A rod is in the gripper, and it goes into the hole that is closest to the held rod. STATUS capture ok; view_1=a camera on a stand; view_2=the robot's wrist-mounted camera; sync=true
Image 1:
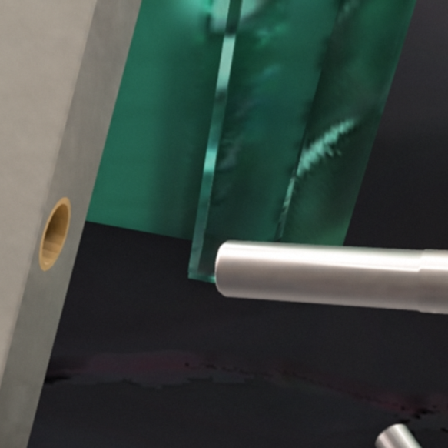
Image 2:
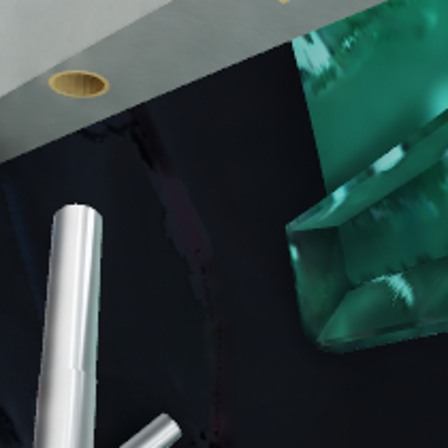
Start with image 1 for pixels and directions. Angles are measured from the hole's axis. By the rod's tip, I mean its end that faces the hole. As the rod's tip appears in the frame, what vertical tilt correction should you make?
Tip tilted up

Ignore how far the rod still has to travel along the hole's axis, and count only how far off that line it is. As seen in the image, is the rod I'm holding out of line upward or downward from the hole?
upward

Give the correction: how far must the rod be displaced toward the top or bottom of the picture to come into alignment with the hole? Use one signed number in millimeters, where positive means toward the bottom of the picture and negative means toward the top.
+2.9 mm

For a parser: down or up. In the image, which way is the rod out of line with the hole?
up

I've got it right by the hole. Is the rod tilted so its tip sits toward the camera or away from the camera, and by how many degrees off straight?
Tip away from the camera, 13°

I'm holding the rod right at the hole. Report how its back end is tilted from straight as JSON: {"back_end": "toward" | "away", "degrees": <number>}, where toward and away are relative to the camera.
{"back_end": "toward", "degrees": 13}
